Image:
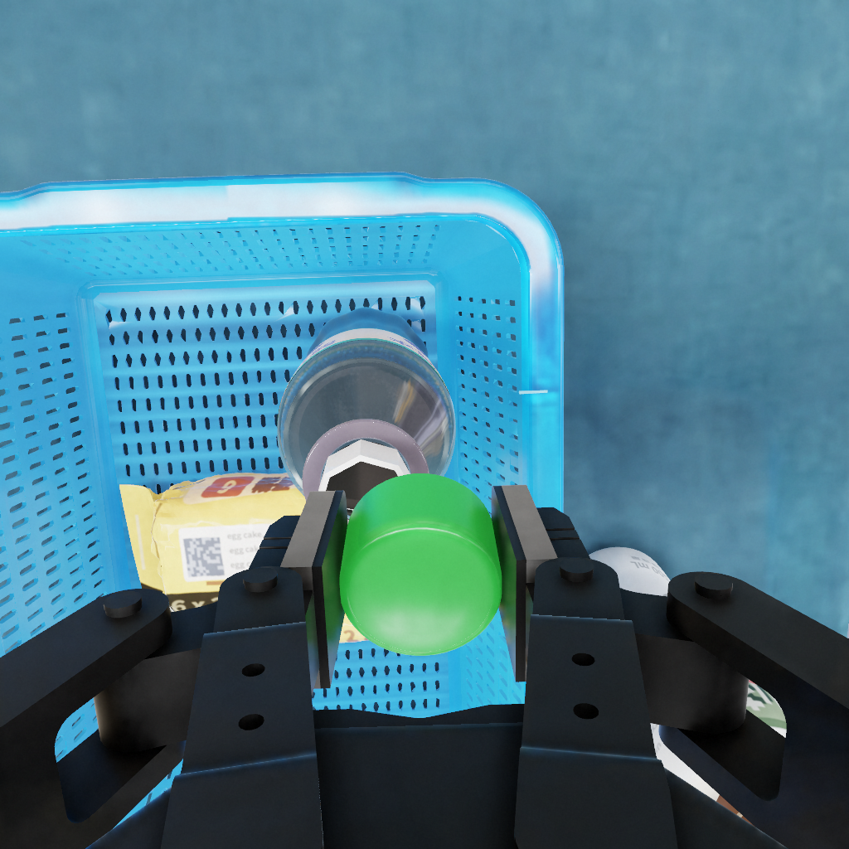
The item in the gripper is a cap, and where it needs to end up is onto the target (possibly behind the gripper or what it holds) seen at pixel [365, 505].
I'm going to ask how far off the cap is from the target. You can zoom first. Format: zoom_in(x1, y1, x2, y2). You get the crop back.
zoom_in(290, 420, 590, 720)
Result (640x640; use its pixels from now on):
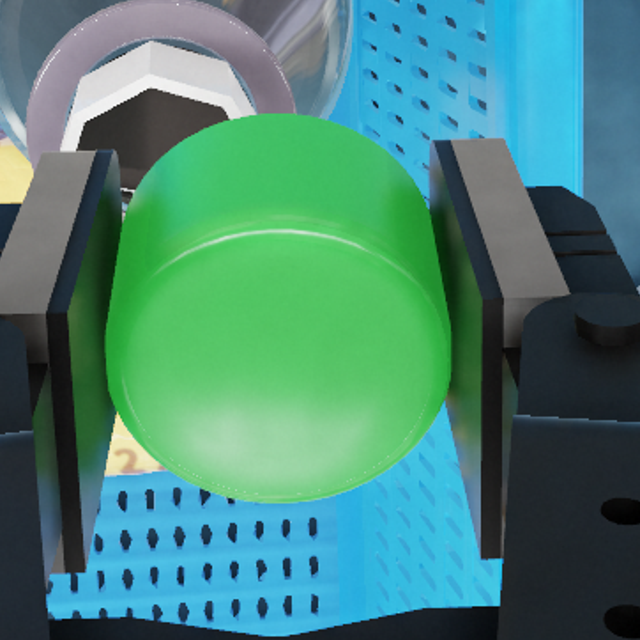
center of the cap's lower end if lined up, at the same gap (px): (159, 279)
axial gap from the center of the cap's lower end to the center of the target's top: 30 mm
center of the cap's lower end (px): (277, 253)

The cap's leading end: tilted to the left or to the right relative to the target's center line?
right

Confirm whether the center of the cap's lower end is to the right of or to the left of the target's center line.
right

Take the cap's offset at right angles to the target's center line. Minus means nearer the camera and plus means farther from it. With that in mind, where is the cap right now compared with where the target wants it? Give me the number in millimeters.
-2 mm

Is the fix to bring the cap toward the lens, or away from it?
Away from the lens, 2 mm.
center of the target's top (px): (161, 181)

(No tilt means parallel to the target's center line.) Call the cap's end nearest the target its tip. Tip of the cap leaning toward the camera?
Yes

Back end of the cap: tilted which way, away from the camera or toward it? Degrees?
Away from the camera, 11°
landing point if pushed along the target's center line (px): (261, 159)
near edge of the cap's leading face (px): (267, 113)
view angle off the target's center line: 19°
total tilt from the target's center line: 11°
